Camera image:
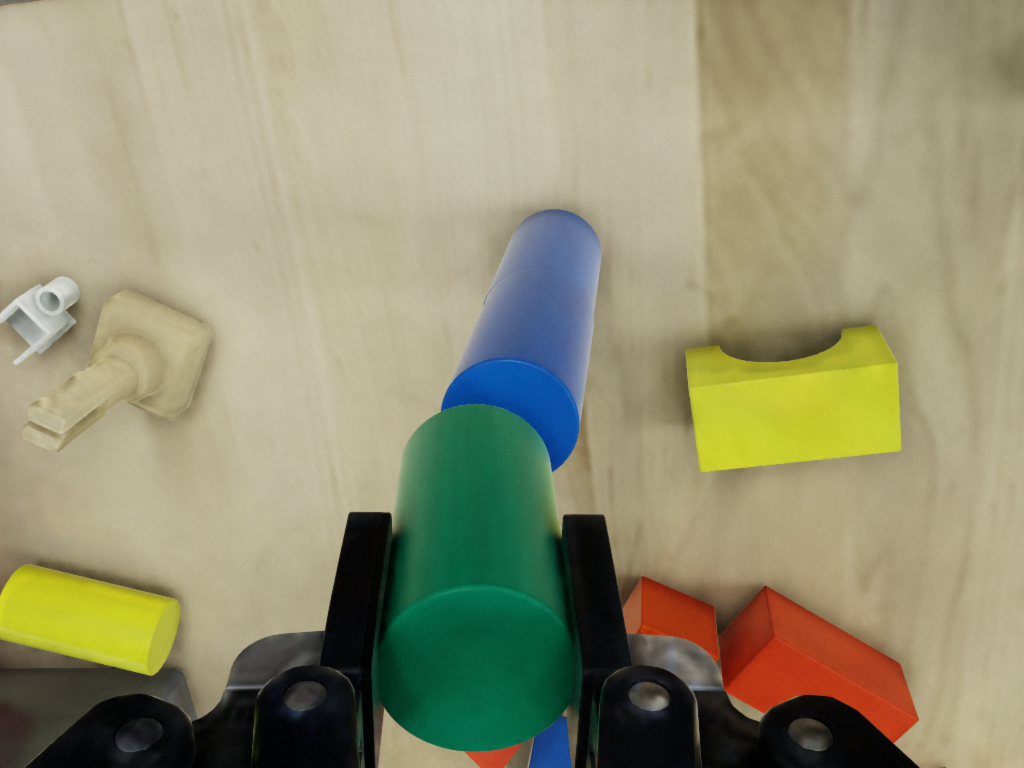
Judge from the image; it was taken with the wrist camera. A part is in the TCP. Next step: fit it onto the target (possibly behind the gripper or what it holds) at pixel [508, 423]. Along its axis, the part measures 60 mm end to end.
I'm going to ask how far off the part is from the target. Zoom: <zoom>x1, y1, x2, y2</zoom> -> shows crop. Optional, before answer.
<zoom>160, 208, 720, 768</zoom>
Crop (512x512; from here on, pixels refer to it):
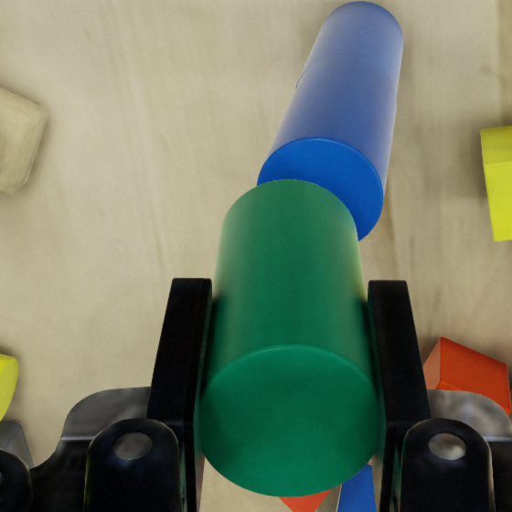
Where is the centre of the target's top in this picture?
(319, 197)
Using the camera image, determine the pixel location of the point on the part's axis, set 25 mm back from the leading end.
(289, 304)
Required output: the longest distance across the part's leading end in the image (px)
138
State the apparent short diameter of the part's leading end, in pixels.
121
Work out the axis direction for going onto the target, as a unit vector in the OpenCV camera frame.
[0.12, -0.42, 0.90]
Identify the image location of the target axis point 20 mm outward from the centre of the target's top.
(307, 240)
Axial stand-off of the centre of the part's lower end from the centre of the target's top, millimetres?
17.0 mm
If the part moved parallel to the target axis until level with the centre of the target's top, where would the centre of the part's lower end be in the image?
(300, 203)
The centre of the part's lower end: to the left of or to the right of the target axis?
Left
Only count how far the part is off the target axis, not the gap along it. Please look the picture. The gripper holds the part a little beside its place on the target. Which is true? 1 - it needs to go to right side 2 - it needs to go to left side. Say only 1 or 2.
1
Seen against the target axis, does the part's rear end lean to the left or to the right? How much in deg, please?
8 degrees right
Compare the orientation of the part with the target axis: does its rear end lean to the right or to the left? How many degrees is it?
8 degrees right
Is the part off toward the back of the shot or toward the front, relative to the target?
Toward the back
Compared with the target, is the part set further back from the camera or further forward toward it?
Further back
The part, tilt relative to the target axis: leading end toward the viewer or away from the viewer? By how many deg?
4 degrees away
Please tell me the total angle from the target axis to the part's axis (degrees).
9
